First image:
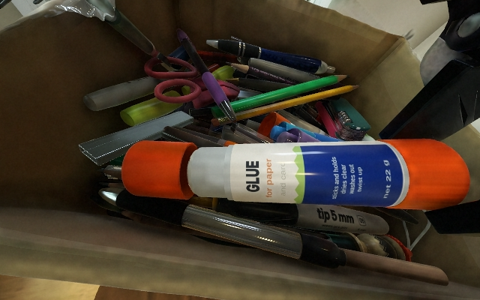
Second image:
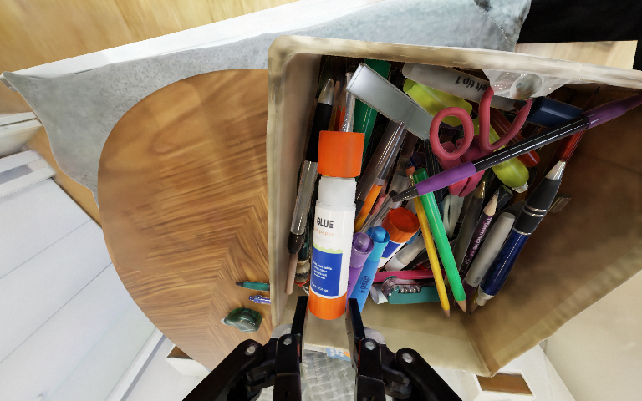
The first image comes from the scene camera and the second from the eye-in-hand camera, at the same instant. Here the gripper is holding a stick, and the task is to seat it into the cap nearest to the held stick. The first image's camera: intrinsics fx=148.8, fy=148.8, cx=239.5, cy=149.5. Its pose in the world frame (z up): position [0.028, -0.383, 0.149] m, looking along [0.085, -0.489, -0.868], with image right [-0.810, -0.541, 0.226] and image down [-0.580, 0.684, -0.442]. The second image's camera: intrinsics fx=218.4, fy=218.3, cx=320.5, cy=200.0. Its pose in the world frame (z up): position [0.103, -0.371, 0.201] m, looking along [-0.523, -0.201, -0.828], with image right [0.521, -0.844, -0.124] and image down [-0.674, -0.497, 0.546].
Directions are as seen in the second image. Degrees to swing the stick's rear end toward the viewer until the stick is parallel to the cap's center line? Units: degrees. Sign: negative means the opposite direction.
-8

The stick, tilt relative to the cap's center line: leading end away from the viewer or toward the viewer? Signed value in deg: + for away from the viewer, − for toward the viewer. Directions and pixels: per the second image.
8

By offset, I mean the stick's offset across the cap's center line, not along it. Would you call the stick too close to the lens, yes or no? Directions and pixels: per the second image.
No
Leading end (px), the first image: (197, 171)
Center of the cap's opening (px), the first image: (191, 170)
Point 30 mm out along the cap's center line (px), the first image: (252, 172)
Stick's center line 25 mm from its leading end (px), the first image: (246, 170)
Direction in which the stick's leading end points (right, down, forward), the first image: [-0.98, 0.04, 0.19]
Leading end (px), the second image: (338, 176)
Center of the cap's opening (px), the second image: (338, 172)
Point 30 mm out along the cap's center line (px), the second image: (334, 216)
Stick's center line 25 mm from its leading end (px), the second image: (335, 213)
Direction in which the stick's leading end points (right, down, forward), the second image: [0.06, -0.98, -0.17]
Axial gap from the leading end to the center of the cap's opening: 2.4 mm
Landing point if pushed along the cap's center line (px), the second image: (338, 172)
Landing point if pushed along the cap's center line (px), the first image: (192, 171)
